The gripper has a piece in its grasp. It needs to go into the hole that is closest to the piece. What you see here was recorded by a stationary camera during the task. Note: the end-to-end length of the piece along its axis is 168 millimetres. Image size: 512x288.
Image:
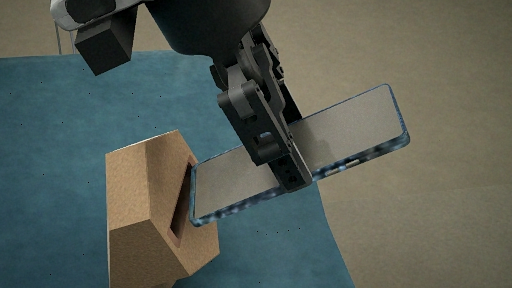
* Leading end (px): [191, 196]
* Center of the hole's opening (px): [184, 199]
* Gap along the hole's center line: 6.8 mm

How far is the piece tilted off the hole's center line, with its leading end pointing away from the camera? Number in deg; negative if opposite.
-7.4

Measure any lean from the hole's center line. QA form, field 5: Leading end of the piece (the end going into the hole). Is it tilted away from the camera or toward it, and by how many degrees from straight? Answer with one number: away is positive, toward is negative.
-7.4°
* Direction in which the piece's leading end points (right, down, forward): [-0.90, 0.38, 0.23]
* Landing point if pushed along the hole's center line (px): [183, 199]
